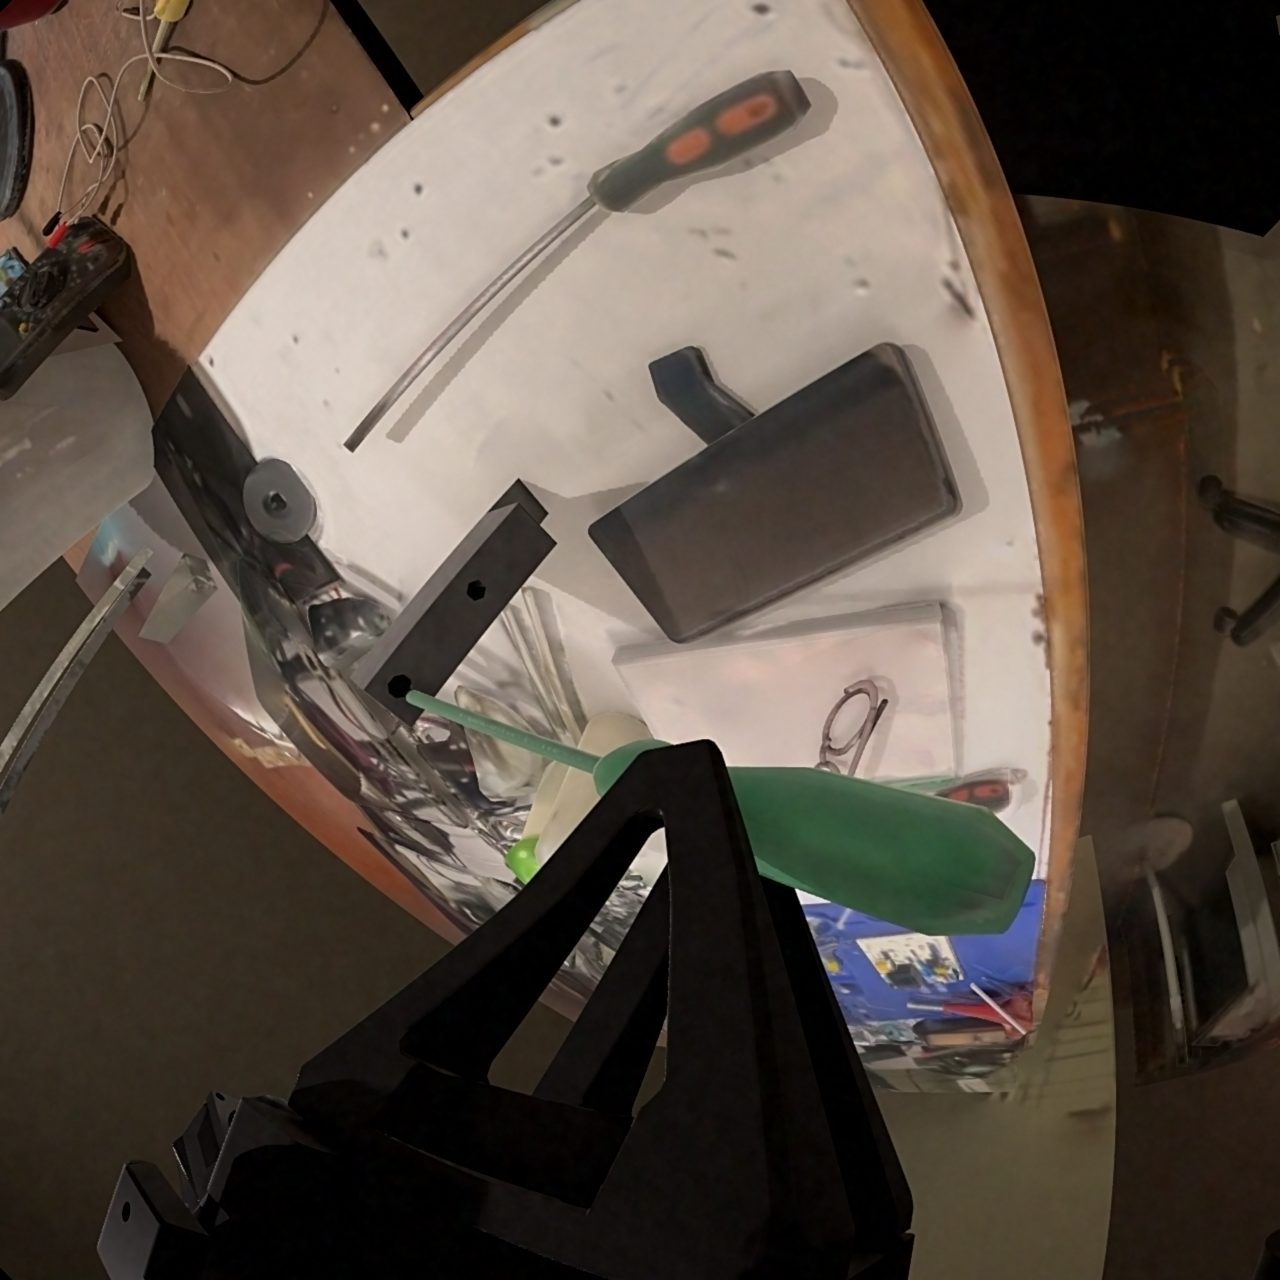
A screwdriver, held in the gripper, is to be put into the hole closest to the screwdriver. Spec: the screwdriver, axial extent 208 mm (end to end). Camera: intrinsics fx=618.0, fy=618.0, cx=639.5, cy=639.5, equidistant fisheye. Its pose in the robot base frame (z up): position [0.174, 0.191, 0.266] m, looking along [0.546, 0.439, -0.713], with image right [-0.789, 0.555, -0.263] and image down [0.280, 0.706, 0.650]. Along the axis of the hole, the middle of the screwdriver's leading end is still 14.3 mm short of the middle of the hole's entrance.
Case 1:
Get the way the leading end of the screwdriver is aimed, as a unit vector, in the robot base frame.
[0.91, -0.08, -0.41]

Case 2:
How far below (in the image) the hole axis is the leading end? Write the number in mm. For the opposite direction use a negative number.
2

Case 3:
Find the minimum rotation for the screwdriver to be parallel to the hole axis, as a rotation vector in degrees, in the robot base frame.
[2, 5, 4]

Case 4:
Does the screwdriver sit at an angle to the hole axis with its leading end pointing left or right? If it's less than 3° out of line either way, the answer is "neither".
left

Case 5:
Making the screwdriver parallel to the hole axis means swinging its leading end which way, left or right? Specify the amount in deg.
right, 6°

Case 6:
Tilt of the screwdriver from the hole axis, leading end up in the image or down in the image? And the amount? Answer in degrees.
0°

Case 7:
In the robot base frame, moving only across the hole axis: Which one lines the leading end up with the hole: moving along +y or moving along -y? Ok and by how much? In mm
-y, 3 mm
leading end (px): (412, 696)
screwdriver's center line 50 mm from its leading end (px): (466, 718)
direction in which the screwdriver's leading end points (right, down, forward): [-0.65, -0.06, 0.75]
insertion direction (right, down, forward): [-0.57, -0.07, 0.82]
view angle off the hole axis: 15°
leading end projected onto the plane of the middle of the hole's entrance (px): (403, 690)
